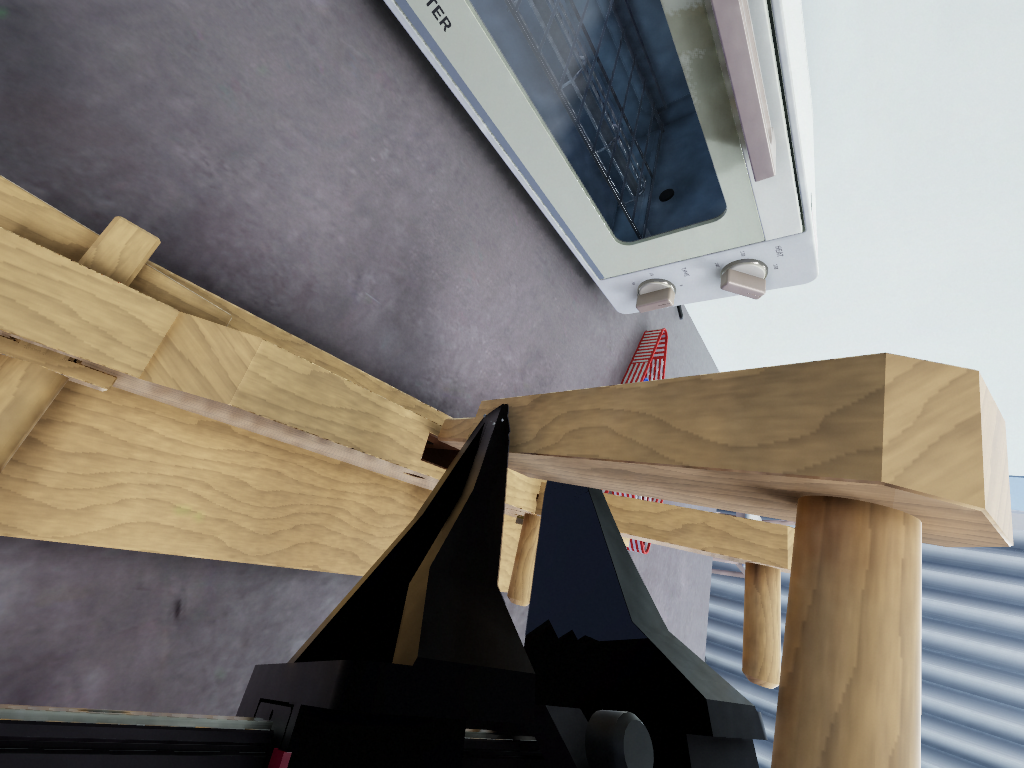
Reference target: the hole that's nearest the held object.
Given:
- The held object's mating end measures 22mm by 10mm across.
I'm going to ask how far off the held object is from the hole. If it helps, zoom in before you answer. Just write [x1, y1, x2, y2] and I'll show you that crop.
[350, 230, 640, 520]
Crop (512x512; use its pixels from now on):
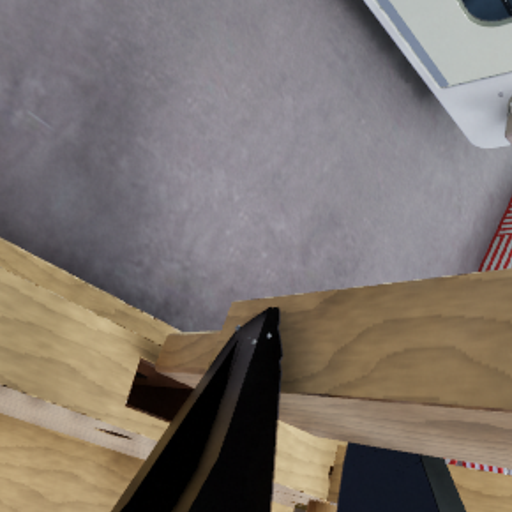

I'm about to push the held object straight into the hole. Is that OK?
Not yet. Tilt the held object's rear end 17 deg further from the camera, pivoting on its leading end. Turn it 2 deg anticlockwise, as seen from its rear end. Move the held object 7.6 mm toward the bottom of the picture and 3.2 mm nearer to the camera. Then guide it straight in.

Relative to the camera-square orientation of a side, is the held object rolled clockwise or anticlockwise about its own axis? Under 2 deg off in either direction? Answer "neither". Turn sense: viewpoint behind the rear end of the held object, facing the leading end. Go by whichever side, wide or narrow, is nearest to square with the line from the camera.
clockwise
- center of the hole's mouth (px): [169, 396]
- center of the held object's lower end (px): [197, 367]
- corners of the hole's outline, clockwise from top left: [141, 359], [206, 389], [194, 431], [126, 405]
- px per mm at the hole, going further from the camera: 3.1
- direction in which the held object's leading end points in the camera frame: [-0.55, 0.09, 0.83]
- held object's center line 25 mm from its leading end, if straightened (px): [272, 371]
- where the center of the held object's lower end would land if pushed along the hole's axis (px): [181, 366]
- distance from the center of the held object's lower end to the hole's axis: 8.2 mm
